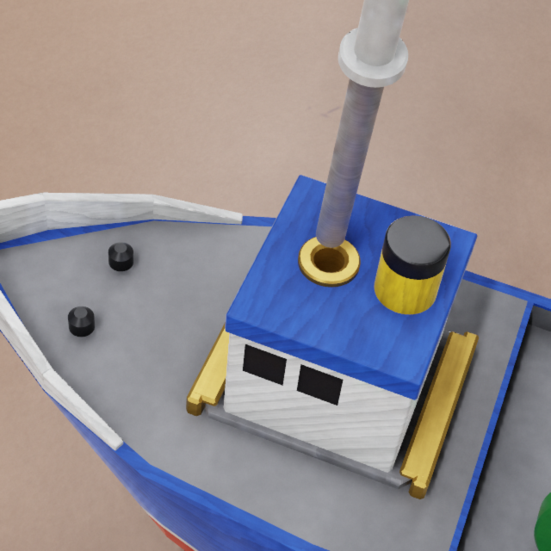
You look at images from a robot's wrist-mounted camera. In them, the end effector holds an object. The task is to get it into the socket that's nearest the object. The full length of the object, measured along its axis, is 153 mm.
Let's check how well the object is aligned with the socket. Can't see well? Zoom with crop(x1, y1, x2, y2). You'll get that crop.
crop(280, 160, 420, 300)
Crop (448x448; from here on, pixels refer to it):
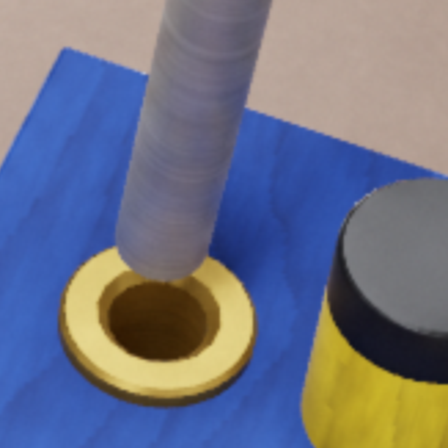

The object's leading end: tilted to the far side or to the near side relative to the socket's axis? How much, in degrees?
7 deg to the far side

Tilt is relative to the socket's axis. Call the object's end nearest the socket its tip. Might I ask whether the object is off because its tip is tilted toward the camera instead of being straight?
No

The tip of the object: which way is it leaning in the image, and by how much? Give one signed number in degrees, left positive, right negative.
2°

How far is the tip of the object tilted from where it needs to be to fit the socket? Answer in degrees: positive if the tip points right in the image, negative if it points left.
-2°

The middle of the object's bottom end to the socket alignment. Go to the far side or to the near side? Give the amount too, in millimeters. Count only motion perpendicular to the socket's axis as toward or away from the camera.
3.0 mm to the near side

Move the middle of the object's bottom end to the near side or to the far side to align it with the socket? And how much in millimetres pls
3.0 mm to the near side

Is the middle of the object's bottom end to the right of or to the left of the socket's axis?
Left

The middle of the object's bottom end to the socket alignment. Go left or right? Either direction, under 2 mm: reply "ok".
ok
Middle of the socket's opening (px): [159, 313]
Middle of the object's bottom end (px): [158, 252]
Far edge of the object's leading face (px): [165, 216]
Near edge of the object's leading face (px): [152, 288]
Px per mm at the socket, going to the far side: 9.1
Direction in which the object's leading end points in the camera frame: [-0.09, 0.51, 0.86]
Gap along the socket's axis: 4.5 mm
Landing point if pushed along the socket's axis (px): [153, 285]
